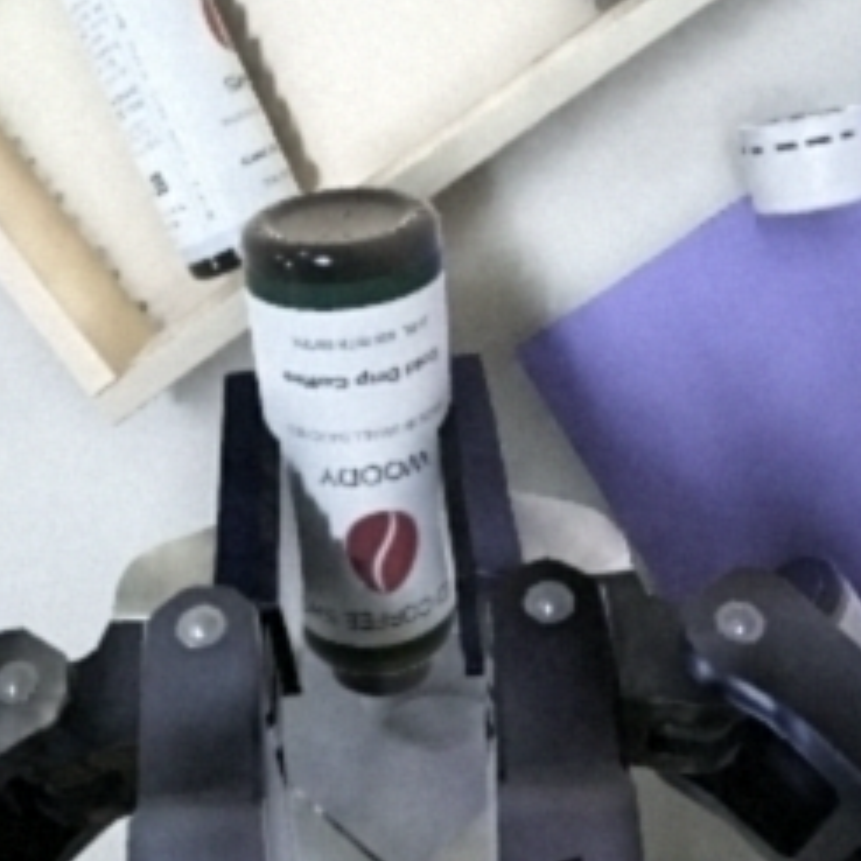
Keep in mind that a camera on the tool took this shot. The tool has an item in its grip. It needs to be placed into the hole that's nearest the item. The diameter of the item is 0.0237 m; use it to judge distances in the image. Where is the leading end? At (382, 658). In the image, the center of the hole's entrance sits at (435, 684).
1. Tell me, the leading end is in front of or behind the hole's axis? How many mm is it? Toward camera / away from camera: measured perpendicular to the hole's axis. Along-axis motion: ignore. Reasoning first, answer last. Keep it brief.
Leading end at (382, 658), hole at (435, 684)
Gap along the axis ≈ 13.2 mm
Pushed straight in, it lands at (388, 712)
Its miss has a component of 23.2 px toward the viewer
Scale that way ≈ 4.65 px/mm
Offset = 23.2 / 4.65 = 5.0 mm
=> 5.0 mm in front

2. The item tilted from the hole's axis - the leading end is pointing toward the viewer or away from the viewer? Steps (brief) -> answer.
Leading end at (382, 658)
50 mm back along its center line: (353, 366)
If it were straight, that would be at (348, 378)
The difference has a component of 12.2 px away from the viewer
At about 4.23 px/mm, that's 12.2 / 4.23 = 2.9 mm
Its back end leans asin(2.9 / 50) = 3° that way, so its leading end points toward the viewer
=> Toward

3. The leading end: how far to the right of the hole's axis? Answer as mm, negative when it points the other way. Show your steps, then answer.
Leading end at (382, 658), hole at (435, 684)
Gap along the axis ≈ 13.2 mm
Pushed straight in, it lands at (388, 712)
Its miss has a component of 49.0 px to the left
Scale that way ≈ 6.22 px/mm
Offset = 49.0 / 6.22 = 7.9 mm
=> -7.9

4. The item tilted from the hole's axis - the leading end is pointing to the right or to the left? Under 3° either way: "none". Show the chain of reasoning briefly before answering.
Leading end at (382, 658)
50 mm back along its center line: (353, 366)
If it were straight, that would be at (348, 378)
The difference has a component of 5.8 px to the right
At about 8.15 px/mm, that's 5.8 / 8.15 = 0.7 mm
Its back end leans asin(0.7 / 50) = 1° that way, so its leading end points to the left
=> none

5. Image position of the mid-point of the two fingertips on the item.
(359, 410)

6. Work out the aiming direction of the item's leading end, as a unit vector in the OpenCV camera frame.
[0.09, 0.90, 0.43]

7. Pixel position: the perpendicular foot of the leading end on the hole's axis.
(431, 630)
